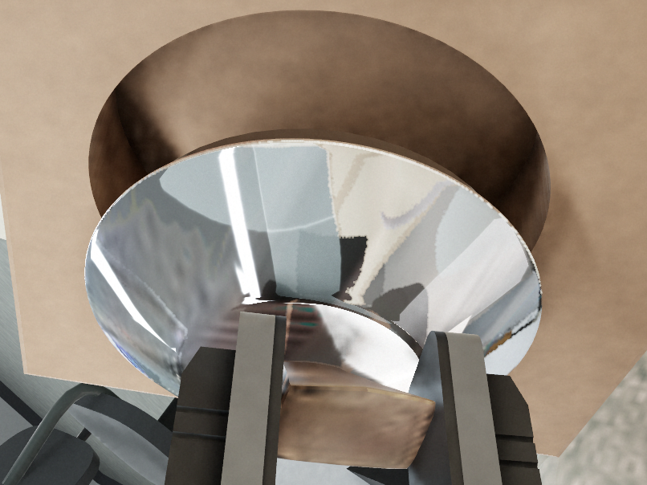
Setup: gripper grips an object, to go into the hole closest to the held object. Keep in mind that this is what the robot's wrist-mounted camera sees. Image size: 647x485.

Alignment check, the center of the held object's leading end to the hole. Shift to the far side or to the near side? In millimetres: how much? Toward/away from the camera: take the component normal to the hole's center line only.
Near side, 8.7 mm

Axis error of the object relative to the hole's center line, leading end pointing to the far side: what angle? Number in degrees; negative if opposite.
1.1

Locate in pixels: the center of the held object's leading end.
(314, 281)

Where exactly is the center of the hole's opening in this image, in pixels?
(316, 206)

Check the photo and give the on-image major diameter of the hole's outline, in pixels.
462 px

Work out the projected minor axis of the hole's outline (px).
326 px

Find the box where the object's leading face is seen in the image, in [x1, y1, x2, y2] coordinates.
[116, 127, 516, 391]

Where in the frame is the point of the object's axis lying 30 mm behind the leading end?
(300, 423)

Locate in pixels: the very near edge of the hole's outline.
(335, 11)

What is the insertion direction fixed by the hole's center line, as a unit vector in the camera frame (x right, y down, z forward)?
[0.07, -0.79, 0.61]

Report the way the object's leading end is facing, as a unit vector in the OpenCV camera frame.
[0.07, -0.78, 0.62]

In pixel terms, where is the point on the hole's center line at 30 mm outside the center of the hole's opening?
(303, 342)

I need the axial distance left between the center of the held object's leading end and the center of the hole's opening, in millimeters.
10.2 mm

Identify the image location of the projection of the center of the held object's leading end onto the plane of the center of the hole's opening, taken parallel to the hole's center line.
(318, 239)

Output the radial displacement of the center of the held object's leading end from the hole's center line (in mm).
8.7 mm
